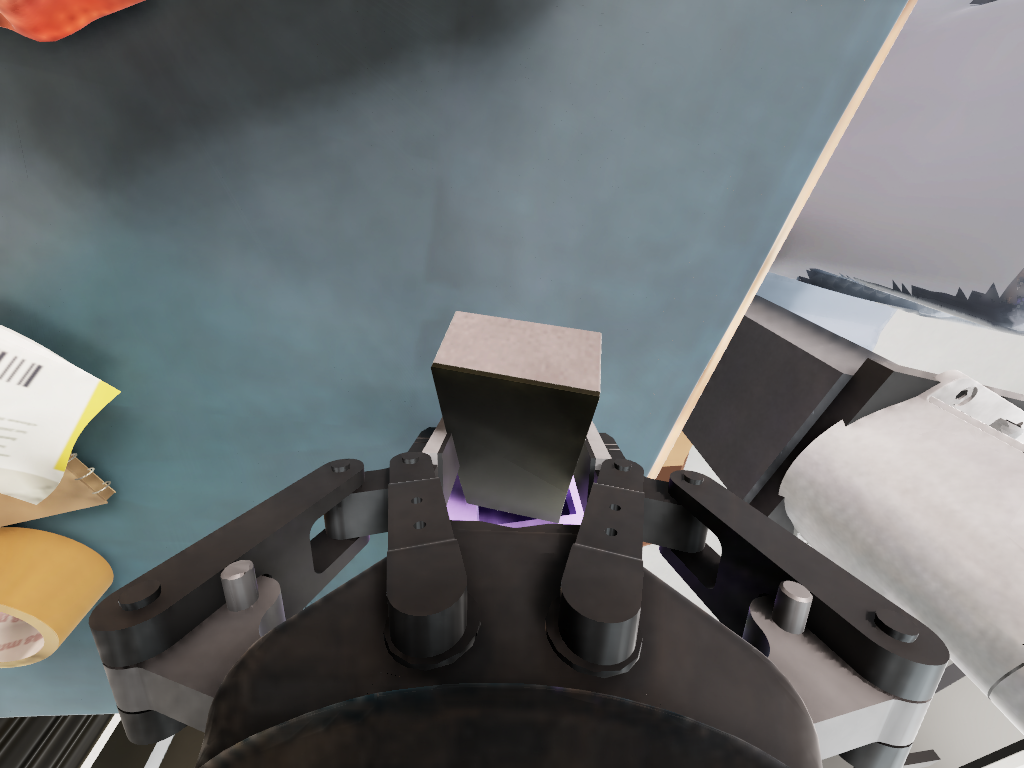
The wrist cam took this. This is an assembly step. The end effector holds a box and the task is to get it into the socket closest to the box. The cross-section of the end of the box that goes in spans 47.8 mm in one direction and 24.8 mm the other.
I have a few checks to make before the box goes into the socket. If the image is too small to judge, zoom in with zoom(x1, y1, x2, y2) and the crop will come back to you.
zoom(370, 320, 630, 580)
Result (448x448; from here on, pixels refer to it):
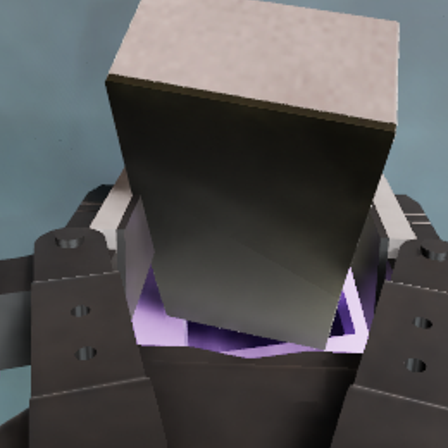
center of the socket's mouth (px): (264, 300)
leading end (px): (253, 293)
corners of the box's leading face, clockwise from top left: (188, 241), (336, 271), (325, 350), (166, 316)
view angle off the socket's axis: 20°
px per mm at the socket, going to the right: 3.3
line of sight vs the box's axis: 21°
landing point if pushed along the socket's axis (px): (253, 294)

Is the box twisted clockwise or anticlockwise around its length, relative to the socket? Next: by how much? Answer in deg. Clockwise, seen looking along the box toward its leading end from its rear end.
clockwise, 20°

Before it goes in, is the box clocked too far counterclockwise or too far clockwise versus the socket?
clockwise

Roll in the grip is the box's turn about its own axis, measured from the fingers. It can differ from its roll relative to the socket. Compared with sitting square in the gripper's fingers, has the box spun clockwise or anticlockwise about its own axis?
clockwise

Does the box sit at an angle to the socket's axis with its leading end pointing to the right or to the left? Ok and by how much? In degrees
left, 1°

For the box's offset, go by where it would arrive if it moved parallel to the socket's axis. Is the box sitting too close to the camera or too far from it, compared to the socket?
Too far

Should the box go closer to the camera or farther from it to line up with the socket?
Closer
